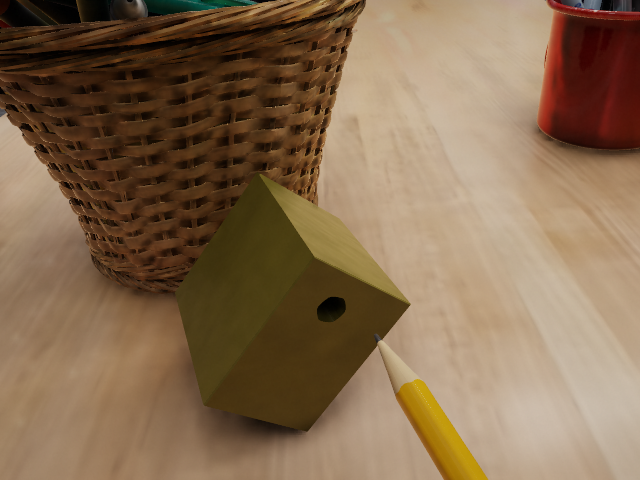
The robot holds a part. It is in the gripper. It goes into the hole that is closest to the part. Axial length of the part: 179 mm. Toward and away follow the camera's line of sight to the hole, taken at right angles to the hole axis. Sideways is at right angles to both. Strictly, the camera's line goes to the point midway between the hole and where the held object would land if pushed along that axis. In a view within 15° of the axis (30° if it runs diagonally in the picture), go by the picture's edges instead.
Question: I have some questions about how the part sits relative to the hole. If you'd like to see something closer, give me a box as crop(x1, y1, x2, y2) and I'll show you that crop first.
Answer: crop(260, 170, 530, 440)
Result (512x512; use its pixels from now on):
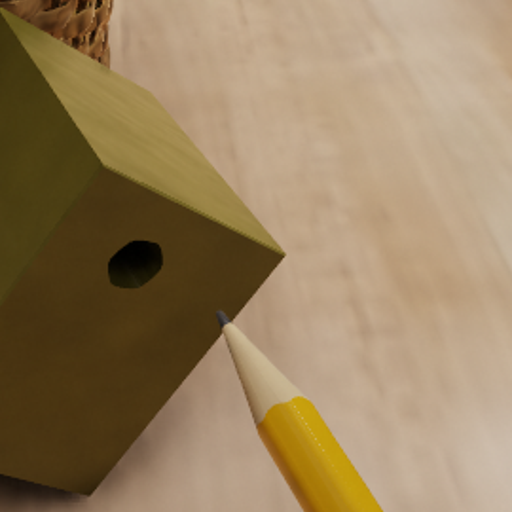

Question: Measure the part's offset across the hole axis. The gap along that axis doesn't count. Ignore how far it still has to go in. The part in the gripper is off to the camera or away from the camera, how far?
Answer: To the camera, 4.5 mm.

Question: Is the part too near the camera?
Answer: Yes

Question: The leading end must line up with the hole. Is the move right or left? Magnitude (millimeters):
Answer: left, 6.0 mm

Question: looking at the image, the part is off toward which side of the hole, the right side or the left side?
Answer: the right side

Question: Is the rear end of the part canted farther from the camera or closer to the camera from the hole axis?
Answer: farther

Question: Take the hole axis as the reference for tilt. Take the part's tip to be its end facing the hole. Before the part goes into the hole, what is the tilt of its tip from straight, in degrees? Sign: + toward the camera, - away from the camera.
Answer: +7.1°
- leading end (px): (217, 310)
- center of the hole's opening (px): (135, 264)
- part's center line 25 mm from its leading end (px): (313, 464)
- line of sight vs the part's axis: 55.2°
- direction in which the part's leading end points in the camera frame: [-0.37, -0.59, 0.72]
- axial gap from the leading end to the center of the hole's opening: 20.6 mm
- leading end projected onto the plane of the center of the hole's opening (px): (157, 223)
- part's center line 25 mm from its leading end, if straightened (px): (312, 448)
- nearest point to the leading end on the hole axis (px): (192, 354)
